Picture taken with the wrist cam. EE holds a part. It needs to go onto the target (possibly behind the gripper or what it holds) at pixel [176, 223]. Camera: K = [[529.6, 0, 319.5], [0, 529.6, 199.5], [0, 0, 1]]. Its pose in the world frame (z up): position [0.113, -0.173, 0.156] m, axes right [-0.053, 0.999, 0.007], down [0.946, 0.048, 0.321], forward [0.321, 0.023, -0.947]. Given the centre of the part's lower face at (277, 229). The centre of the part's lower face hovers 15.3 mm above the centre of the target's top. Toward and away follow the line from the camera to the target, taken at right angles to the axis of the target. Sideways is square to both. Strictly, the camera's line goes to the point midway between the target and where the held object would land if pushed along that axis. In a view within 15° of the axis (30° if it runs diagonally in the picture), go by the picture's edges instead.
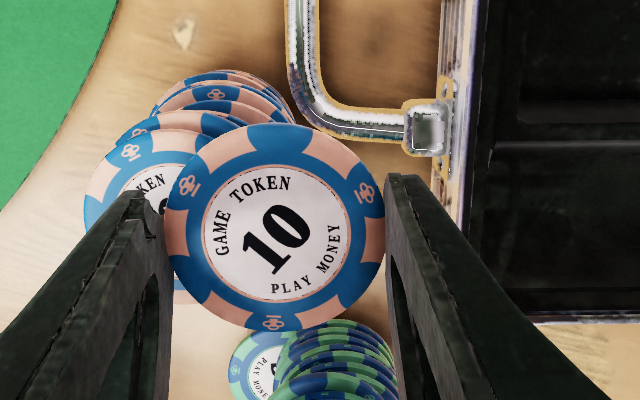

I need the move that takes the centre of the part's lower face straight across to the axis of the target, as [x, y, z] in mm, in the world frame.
[6.0, -22.4, 0.0]

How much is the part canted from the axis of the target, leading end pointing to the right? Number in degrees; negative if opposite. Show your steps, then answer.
Leading end at (277, 229)
10 mm back along its center line: (274, 252)
If it were straight, that would be at (272, 252)
The difference has a component of 1.6 px to the right
At about 6.04 px/mm, that's 1.6 / 6.04 = 0.3 mm
Its rear end leans asin(0.3 / 10) = 2° that way, so its leading end points to the left
=> -2

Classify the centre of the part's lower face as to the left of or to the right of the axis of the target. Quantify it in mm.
right, 18.4 mm

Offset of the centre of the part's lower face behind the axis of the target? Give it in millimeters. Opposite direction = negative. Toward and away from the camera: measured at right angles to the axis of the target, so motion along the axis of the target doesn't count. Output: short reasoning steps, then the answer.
Leading end at (277, 229), target at (176, 223)
Gap along the axis ≈ 15.3 mm
Pushed straight on, it lands at (282, 202)
Its miss has a component of 62.2 px toward the viewer
Scale that way ≈ 4.4 px/mm
Offset = 62.2 / 4.4 = 14.1 mm
=> -14.1

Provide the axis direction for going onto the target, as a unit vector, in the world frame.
[0.00, 0.00, -1.00]

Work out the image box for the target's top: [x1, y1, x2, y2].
[82, 131, 269, 306]

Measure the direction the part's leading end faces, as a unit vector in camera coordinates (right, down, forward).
[-0.04, -0.32, 0.95]

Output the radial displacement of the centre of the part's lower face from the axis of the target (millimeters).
23.2 mm
